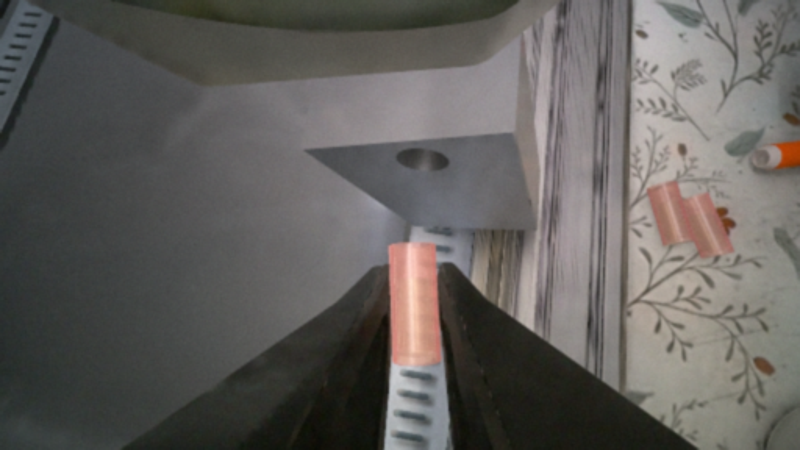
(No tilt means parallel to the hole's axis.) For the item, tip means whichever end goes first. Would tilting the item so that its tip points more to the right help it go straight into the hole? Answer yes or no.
yes

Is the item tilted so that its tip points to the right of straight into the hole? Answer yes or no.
no

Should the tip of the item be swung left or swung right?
It should be swung right.

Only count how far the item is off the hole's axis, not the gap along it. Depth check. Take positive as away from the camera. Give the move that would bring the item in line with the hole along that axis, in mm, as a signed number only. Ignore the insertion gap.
+2
